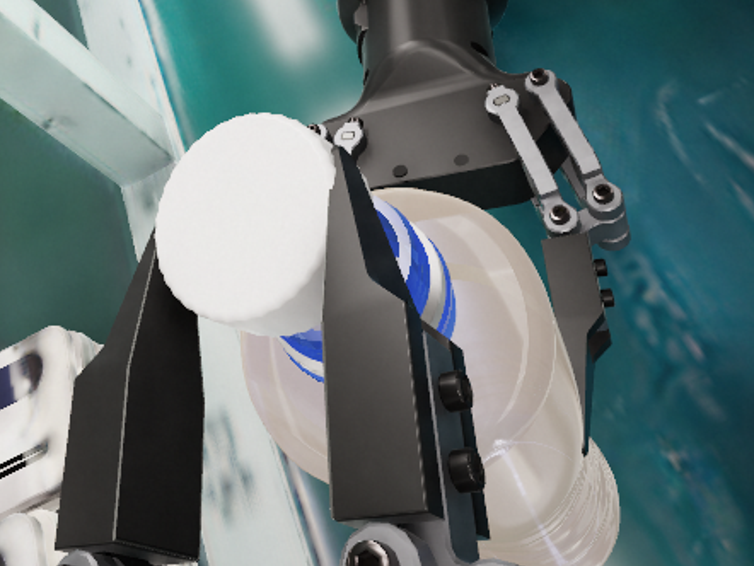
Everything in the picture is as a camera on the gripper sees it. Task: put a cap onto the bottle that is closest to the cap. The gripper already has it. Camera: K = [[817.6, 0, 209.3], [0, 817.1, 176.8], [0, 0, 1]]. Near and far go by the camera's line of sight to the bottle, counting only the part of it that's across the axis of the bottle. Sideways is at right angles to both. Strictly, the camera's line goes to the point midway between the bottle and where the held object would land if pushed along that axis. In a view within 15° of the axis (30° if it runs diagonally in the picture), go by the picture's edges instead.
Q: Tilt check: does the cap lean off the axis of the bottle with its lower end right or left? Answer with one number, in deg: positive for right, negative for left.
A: 12.0

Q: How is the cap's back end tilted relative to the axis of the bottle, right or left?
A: left

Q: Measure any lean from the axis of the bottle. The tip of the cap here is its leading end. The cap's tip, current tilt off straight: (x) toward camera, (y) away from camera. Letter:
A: y

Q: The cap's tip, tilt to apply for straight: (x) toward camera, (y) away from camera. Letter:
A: x

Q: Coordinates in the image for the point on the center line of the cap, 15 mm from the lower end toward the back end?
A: [237, 212]

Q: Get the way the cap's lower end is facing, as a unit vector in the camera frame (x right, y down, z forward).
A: [0.58, 0.31, 0.76]

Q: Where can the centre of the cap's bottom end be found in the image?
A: [283, 235]

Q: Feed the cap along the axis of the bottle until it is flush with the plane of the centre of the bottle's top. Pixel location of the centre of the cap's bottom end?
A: [295, 248]

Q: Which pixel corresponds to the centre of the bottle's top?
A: [328, 261]

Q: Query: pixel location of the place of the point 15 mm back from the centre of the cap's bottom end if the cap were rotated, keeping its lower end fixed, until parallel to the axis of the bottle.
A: [248, 196]

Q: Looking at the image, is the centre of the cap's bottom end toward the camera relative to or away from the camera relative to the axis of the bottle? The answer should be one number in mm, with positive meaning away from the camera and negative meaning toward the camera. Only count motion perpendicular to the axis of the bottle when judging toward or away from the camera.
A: 6.8

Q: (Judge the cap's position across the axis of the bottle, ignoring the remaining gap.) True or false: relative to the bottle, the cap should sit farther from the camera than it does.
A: False
